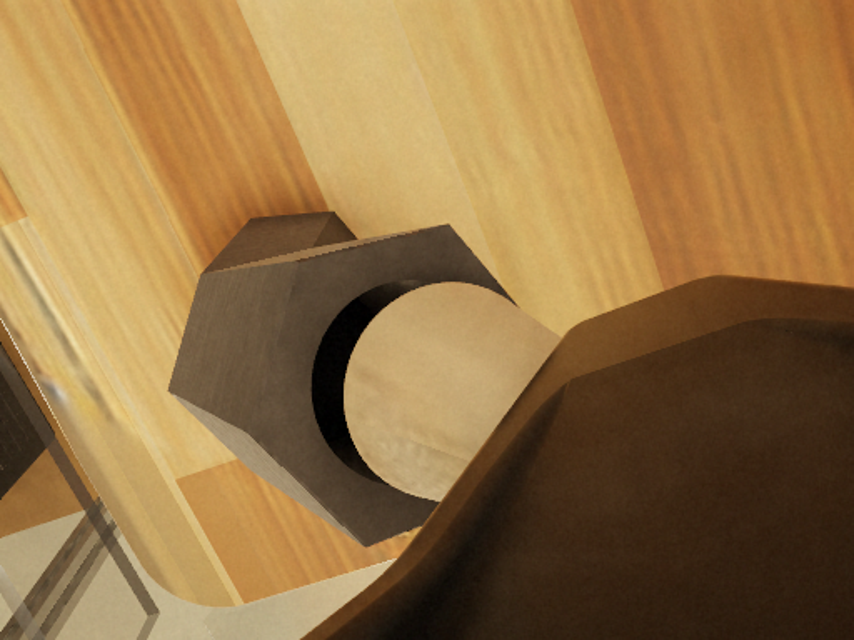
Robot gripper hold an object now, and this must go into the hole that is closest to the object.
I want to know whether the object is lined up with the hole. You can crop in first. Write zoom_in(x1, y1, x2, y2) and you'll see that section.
zoom_in(220, 210, 580, 570)
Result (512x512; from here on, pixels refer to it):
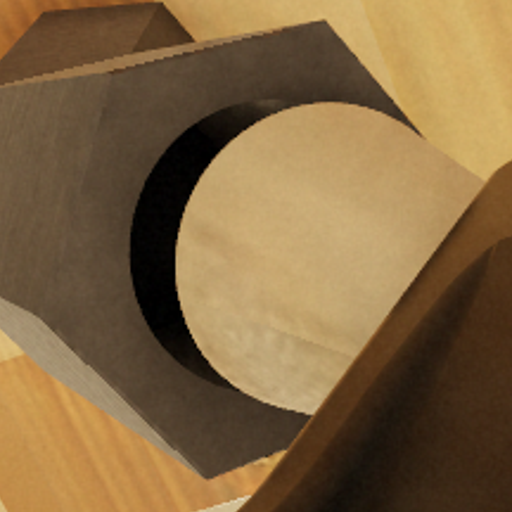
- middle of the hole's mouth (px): [269, 246]
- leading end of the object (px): [323, 256]
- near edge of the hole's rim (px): [132, 219]
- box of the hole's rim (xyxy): [129, 100, 397, 391]
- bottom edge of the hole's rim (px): [241, 391]
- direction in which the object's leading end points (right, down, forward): [-0.33, -0.09, 0.94]
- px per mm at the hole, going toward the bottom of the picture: 11.6
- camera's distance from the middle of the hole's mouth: 11.3 cm
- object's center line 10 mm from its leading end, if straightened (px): [383, 268]
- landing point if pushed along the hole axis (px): [273, 246]
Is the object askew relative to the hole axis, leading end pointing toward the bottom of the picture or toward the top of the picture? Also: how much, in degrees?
5.3° up
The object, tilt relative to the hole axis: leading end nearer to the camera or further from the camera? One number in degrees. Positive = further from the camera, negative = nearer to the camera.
4.4
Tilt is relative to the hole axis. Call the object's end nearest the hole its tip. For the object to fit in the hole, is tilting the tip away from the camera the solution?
No
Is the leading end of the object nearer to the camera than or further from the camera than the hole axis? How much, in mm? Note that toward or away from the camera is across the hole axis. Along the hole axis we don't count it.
0 mm
